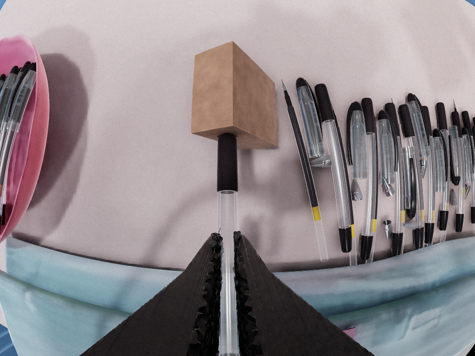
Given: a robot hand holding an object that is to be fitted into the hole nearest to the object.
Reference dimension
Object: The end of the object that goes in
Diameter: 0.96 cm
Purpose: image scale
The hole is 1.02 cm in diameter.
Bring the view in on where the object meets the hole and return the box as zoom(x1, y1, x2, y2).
zoom(190, 100, 290, 200)
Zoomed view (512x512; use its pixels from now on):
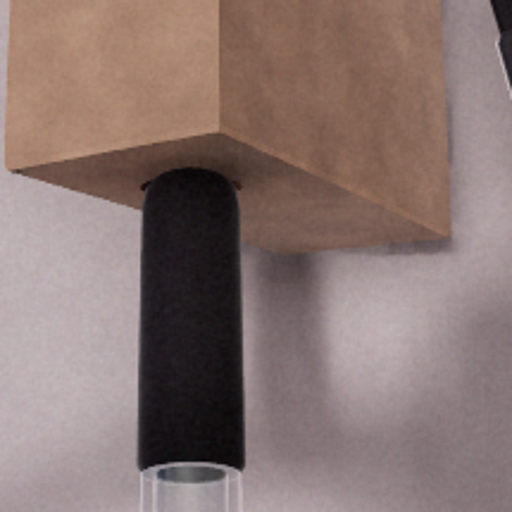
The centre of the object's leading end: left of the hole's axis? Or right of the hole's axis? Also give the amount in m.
0.0000 m
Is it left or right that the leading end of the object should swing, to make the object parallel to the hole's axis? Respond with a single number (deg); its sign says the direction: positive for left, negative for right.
0
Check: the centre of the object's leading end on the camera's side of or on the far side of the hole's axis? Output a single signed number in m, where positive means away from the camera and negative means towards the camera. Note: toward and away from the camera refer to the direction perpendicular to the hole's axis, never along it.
-0.0049
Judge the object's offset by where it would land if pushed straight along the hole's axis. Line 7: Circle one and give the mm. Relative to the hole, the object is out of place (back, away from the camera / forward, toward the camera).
Forward, toward the camera, 4.9 mm
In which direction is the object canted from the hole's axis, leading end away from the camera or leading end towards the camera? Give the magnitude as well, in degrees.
14° away
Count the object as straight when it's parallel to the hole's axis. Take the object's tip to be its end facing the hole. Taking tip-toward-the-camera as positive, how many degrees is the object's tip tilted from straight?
-14 degrees
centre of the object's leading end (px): (191, 186)
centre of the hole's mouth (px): (191, 187)
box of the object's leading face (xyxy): [144, 163, 238, 207]
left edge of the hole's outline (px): (140, 187)
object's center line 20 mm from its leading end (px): (190, 381)
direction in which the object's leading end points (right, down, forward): [-0.01, -0.95, 0.30]
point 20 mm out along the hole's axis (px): (192, 384)
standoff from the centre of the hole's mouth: 0.0011 m
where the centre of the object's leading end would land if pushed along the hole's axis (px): (191, 175)
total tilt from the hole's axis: 14°
